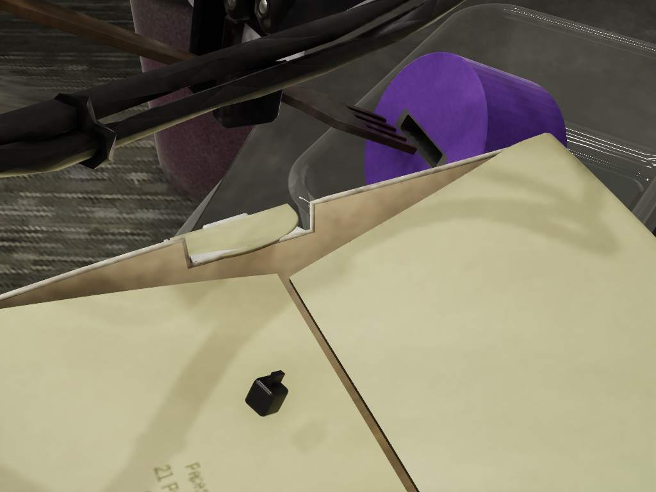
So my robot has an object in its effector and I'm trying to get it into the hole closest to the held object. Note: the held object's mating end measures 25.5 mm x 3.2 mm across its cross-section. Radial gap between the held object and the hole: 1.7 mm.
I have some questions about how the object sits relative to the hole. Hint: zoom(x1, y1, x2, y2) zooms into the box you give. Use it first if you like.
zoom(230, 0, 510, 280)
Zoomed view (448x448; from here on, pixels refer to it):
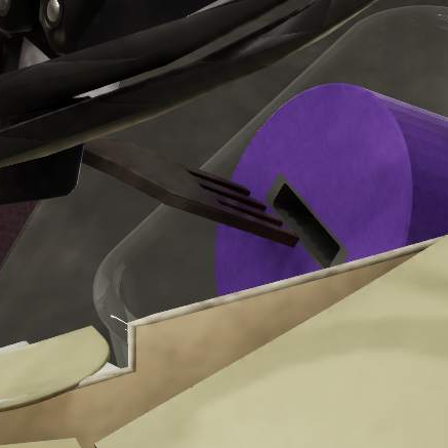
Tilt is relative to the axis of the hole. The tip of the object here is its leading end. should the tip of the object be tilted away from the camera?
no
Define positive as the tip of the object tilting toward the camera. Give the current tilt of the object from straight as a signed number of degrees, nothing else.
-6
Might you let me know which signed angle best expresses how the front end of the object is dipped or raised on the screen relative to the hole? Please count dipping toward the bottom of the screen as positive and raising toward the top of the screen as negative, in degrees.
+3°
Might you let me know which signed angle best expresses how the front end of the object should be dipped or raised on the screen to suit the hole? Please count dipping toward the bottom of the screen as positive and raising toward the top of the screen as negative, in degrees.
-3°
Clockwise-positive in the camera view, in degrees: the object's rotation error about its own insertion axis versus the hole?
-3°
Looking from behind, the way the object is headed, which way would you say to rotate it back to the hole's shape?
Clockwise.
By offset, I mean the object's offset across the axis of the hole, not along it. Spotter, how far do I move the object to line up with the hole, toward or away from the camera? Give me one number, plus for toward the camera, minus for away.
+8.2 mm
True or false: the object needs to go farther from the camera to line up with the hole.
False
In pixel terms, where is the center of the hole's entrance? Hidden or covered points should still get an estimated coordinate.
(305, 225)
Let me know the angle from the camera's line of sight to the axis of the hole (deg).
50°
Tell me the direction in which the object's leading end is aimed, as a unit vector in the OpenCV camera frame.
[0.72, 0.17, 0.67]
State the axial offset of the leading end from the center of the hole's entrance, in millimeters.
4.6 mm
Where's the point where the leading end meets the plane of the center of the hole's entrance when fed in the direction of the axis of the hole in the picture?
(283, 220)
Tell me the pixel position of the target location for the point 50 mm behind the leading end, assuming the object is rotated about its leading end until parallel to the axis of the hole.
(98, 169)
